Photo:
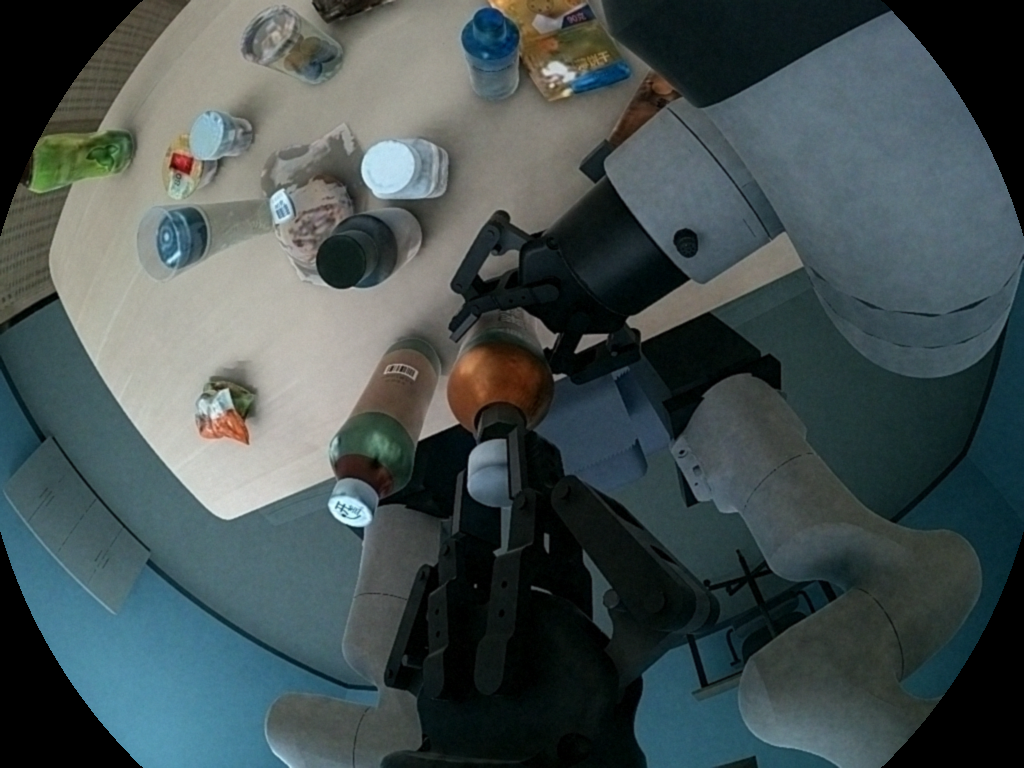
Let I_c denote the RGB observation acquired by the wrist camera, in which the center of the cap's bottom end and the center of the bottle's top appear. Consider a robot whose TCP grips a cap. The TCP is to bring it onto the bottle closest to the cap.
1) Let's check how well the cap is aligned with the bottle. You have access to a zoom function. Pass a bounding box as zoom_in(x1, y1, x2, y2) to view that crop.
zoom_in(450, 400, 550, 500)
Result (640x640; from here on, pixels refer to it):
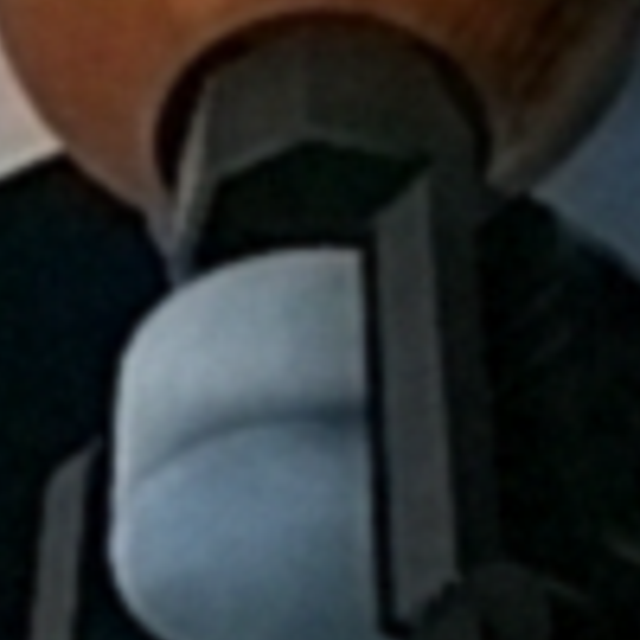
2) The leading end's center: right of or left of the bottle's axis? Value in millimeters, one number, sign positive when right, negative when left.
-0.2
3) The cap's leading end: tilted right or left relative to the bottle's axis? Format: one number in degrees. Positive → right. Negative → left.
-2
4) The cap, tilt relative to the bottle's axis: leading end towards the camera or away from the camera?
Towards
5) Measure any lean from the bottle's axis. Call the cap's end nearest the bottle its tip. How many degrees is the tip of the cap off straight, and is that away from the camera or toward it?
6°, toward the camera
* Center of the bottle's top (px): (326, 249)
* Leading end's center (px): (323, 385)
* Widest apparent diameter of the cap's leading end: 406 px
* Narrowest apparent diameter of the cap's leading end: 270 px
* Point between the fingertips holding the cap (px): (342, 445)
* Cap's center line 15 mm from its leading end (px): (329, 546)
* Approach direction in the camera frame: [-0.02, -0.50, 0.87]
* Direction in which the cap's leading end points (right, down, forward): [-0.05, -0.59, 0.81]
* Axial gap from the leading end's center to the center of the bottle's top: 16.1 mm
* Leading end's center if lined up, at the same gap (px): (325, 386)
